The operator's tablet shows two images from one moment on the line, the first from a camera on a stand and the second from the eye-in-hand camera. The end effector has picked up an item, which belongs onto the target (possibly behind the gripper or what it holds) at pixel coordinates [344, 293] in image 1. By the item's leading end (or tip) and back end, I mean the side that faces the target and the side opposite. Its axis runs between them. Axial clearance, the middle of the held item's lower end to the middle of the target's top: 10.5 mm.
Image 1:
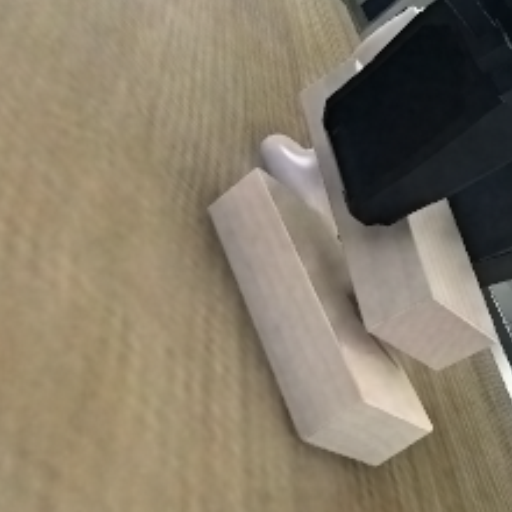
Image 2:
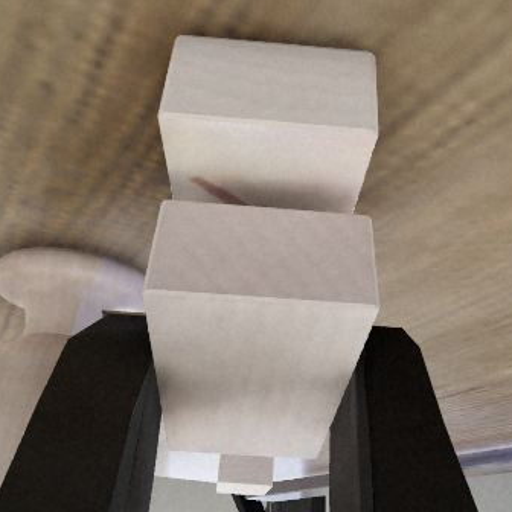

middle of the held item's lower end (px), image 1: (365, 229)
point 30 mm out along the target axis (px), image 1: (462, 207)
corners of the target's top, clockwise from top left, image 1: (256, 163), (328, 215), (437, 431), (364, 398)
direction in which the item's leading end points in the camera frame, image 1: [-0.79, 0.44, 0.43]
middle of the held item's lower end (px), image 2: (256, 311)
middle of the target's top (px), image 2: (261, 231)
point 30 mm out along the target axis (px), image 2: (244, 422)
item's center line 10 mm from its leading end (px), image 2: (252, 367)
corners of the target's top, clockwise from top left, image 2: (153, 115), (383, 134), (325, 301), (186, 290)
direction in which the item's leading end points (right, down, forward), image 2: [0.02, -0.72, 0.69]
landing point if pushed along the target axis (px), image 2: (261, 255)
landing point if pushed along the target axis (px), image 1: (326, 258)
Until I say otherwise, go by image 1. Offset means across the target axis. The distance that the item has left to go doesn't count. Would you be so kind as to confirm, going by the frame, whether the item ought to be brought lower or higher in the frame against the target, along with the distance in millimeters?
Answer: Lower, 8 mm
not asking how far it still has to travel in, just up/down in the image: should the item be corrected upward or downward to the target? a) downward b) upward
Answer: a
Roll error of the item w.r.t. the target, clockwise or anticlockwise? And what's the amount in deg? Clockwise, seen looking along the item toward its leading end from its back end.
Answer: 1° clockwise
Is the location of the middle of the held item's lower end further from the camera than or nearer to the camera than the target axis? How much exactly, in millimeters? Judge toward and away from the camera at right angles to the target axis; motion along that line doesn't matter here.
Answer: 5 mm further
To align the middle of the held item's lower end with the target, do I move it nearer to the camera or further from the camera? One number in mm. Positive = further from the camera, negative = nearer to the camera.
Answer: -5
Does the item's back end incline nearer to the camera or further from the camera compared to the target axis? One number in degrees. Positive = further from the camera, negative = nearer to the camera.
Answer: -6
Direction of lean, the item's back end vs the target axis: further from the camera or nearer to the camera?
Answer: nearer
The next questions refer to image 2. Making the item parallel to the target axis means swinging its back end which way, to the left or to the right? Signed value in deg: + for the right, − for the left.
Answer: -1
